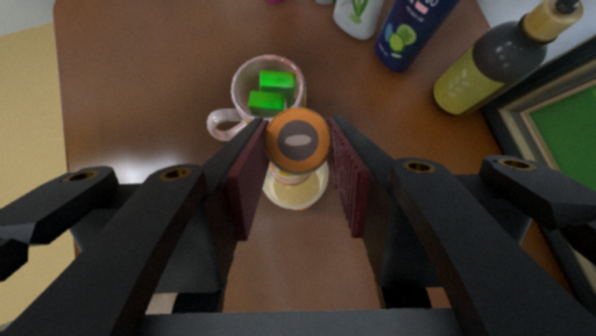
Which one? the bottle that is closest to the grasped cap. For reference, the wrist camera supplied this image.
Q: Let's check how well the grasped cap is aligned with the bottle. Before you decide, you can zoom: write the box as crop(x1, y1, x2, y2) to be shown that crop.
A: crop(240, 100, 360, 220)
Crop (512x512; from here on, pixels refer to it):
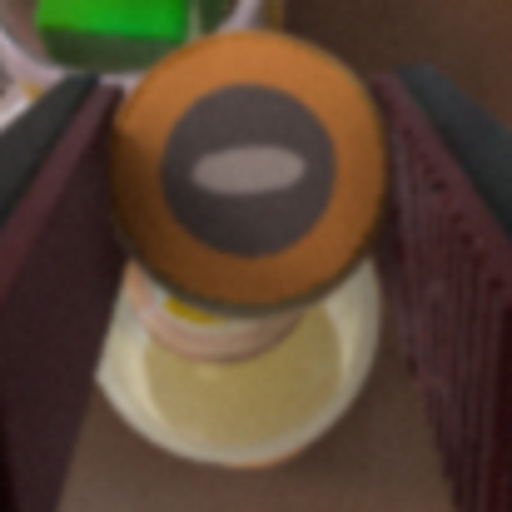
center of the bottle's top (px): (218, 261)
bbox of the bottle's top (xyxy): [124, 171, 312, 356]
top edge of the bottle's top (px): (218, 170)
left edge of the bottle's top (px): (123, 262)
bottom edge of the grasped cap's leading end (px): (250, 323)
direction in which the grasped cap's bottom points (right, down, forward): [0.01, 0.06, 1.00]
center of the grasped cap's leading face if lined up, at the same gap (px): (195, 170)
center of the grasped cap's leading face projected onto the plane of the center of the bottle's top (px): (256, 276)
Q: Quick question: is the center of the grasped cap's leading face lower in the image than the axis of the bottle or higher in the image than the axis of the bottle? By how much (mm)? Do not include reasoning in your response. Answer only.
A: lower, 2.7 mm
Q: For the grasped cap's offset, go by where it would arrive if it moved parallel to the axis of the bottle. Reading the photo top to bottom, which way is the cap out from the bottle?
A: Toward the bottom
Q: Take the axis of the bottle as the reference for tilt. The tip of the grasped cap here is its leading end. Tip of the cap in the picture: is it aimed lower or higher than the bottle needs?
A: higher
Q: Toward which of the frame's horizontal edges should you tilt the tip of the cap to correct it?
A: Toward the bottom edge
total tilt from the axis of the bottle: 7.5°
